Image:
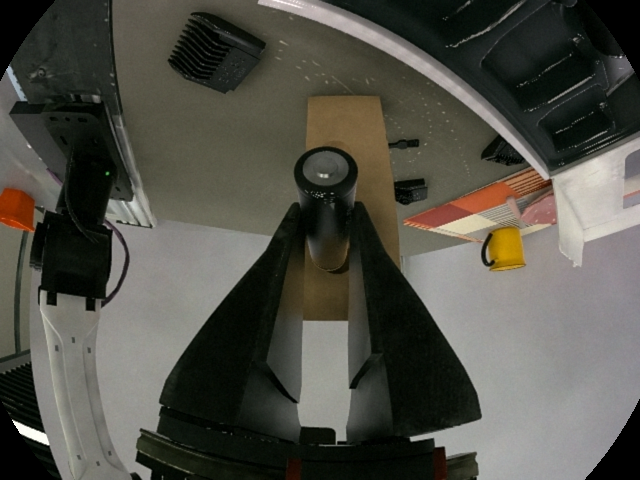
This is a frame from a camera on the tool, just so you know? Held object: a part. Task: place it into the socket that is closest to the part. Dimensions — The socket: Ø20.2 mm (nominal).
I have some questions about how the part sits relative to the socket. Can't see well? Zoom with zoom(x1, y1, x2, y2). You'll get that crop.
zoom(270, 170, 390, 290)
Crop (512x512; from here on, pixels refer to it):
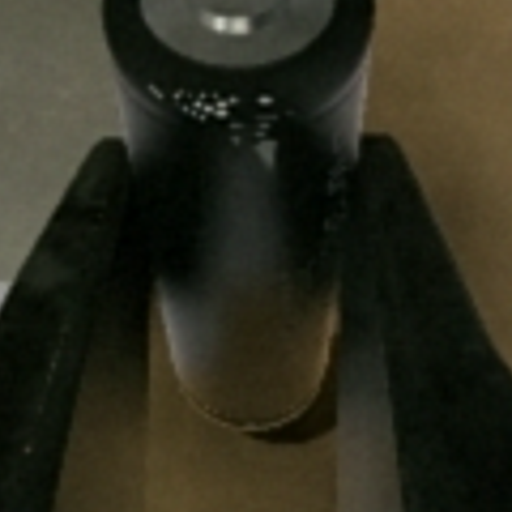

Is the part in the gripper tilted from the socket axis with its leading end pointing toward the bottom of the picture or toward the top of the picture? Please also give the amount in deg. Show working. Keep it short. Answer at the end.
Leading end at (250, 359)
50 mm back along its center line: (242, 132)
If it were straight, that would be at (228, 226)
The difference has a component of 96.5 px toward the top of the picture
At about 12.19 px/mm, that's 96.5 / 12.19 = 7.9 mm
Its tail end leans asin(7.9 / 50) = 9° that way, so its leading end points toward the bottom of the picture
=> 9° down

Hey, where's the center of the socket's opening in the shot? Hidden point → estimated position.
(286, 363)

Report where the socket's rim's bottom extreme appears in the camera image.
(287, 445)

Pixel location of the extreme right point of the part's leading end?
(326, 358)

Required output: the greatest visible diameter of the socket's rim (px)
162

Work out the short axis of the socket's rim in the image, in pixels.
160

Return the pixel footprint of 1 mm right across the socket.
8.1

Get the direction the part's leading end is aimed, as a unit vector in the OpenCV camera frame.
[0.04, 0.40, 0.91]

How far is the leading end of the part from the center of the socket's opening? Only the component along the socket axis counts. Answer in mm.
Unclear from nearly end-on: probably 0 to 11 mm. A side view would settle it.

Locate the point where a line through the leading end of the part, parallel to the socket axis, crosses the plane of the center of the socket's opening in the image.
(251, 362)
